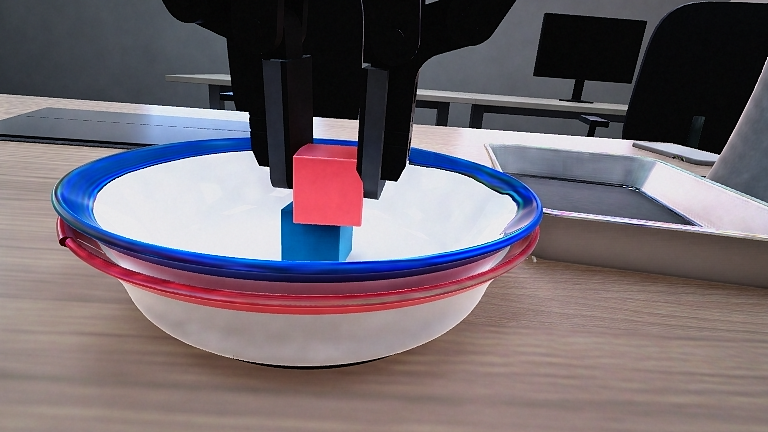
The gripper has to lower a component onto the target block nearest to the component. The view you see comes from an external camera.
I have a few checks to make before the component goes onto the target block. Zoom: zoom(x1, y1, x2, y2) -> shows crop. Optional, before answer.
zoom(250, 120, 420, 290)
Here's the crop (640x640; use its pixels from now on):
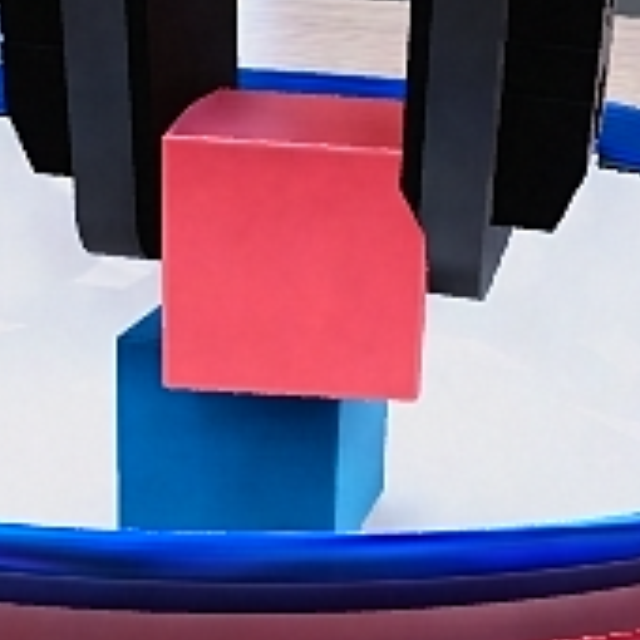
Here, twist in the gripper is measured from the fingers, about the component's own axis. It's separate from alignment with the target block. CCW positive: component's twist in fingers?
+9°
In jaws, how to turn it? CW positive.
+9°
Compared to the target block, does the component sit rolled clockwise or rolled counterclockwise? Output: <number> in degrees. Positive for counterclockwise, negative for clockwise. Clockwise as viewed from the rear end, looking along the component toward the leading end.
+10
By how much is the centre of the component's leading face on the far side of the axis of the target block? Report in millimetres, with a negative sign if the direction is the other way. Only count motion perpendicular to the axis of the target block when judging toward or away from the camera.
-11.7
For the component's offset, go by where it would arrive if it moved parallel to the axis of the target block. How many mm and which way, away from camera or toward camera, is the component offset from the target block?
11.7 mm toward the camera.
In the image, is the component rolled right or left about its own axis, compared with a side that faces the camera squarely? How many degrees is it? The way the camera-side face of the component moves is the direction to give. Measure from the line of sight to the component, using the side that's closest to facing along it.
left, 5°
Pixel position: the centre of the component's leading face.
(303, 354)
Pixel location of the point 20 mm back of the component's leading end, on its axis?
(309, 121)
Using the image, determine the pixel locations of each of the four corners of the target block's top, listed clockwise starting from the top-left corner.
(112, 335), (193, 274), (395, 298), (342, 364)
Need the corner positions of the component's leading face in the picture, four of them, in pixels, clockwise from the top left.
(201, 310), (425, 323), (419, 404), (161, 389)
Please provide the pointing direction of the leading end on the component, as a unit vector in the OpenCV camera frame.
[-0.07, 0.94, 0.34]
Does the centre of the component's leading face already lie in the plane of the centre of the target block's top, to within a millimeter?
yes
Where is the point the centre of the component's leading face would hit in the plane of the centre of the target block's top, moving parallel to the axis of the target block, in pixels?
(303, 359)
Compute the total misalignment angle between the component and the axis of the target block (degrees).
1°
